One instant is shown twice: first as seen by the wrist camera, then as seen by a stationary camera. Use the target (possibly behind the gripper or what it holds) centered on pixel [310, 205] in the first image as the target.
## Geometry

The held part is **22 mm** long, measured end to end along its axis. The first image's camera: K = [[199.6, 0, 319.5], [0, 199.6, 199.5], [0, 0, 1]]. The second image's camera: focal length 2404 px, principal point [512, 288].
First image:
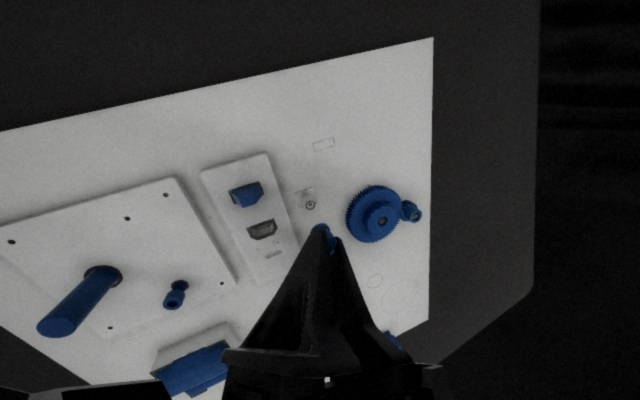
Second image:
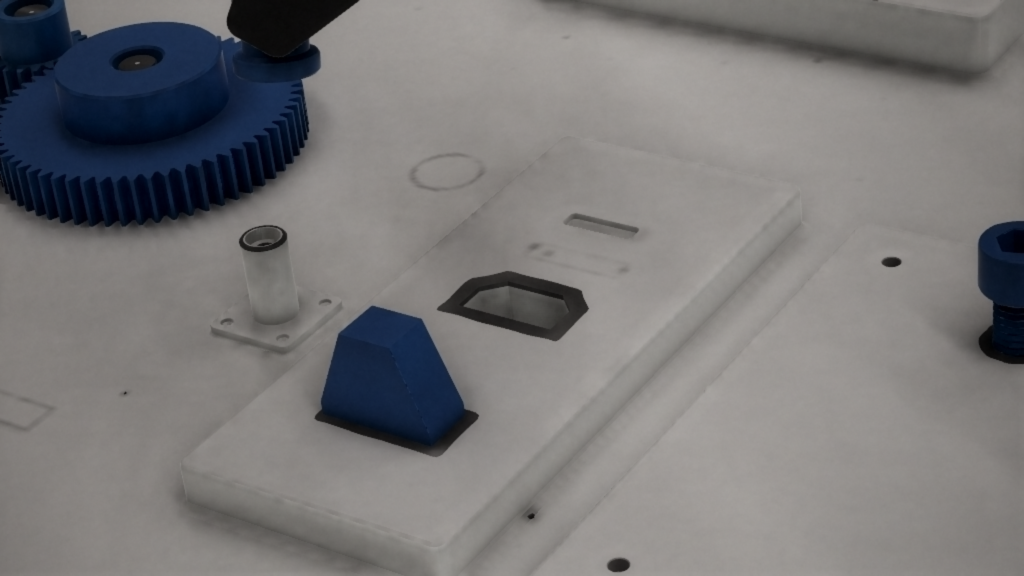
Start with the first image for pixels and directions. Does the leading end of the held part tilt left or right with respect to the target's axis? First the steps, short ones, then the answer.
Leading end at [319, 230]
20 mm back along its center line: [331, 250]
If it were straight, that would be at [328, 246]
The difference has a component of 2.6 px right
At about 1.48 px/mm, that's 2.6 / 1.48 = 1.8 mm
Its rear end leans asin(1.8 / 20) = 5° that way, so its leading end points left
=> Left
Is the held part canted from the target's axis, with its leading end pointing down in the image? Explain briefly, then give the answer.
Leading end at [319, 230]
20 mm back along its center line: [331, 250]
If it were straight, that would be at [328, 246]
The difference has a component of 4.5 px down in the image
At about 1.29 px/mm, that's 4.5 / 1.29 = 3.5 mm
Its rear end leans asin(3.5 / 20) = 10° that way, so its leading end points up in the image
=> No
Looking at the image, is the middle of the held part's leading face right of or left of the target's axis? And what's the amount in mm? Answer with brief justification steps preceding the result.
Leading end at [319, 230], target at [310, 205]
Gap along the axis ≈ 29.2 mm
Pushed straight on, it lands at [309, 214]
Its miss has a component of 1.9 px left
Scale that way ≈ 1.14 px/mm
Offset = 1.9 / 1.14 = 1.7 mm
=> 1.7 mm left
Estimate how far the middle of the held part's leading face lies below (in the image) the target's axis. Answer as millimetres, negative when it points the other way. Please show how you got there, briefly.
Leading end at [319, 230], target at [310, 205]
Gap along the axis ≈ 29.2 mm
Pushed straight on, it lands at [309, 214]
Its miss has a component of 8.2 px down in the image
Scale that way ≈ 1.07 px/mm
Offset = 8.2 / 1.07 = 7.7 mm
=> 7.7
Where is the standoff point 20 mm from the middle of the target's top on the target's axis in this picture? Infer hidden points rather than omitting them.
[317, 215]
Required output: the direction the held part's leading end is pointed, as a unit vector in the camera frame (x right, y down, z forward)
[-0.38, -0.50, 0.77]
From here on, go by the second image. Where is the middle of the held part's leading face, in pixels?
[277, 71]
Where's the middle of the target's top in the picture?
[262, 236]
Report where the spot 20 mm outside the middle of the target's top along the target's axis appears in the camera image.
[244, 134]
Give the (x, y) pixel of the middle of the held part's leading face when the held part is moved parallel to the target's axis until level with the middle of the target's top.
[303, 221]
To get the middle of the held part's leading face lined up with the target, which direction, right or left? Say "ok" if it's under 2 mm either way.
Left
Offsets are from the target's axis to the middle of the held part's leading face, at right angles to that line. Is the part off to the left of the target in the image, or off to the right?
It's off to the right.
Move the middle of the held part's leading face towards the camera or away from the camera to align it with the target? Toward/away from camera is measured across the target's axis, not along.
Towards
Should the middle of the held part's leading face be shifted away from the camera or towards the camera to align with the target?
Towards
